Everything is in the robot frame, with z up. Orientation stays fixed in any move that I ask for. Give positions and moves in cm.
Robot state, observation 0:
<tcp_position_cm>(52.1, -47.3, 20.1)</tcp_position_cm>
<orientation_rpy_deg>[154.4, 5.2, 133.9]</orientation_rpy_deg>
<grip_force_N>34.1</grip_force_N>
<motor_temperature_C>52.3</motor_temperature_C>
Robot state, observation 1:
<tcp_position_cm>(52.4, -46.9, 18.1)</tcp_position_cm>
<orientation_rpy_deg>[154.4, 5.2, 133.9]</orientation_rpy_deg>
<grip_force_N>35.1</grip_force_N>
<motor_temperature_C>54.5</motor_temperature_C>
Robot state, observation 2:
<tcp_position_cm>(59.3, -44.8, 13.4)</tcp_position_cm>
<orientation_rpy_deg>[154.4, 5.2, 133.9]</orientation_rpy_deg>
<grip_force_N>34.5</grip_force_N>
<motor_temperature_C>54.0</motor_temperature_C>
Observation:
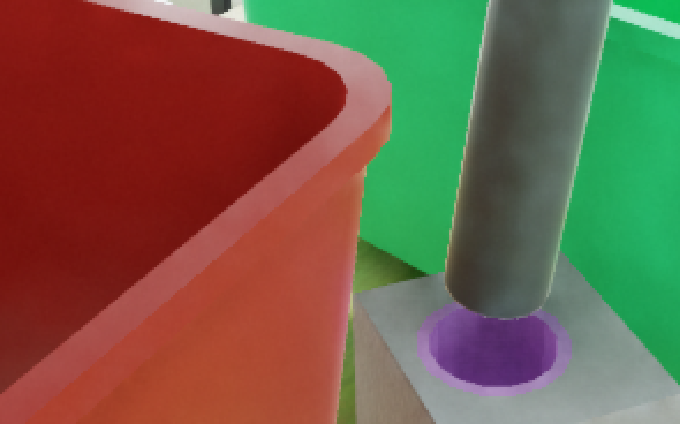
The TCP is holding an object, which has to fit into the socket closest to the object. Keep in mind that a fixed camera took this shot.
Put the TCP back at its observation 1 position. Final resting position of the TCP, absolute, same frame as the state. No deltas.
(52.4, -46.9, 18.1)

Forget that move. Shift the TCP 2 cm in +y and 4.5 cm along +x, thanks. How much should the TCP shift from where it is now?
(4.5, 2.0, 0.0)

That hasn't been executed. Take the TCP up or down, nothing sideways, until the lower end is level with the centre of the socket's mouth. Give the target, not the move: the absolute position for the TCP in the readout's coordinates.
(59.3, -44.8, 12.6)
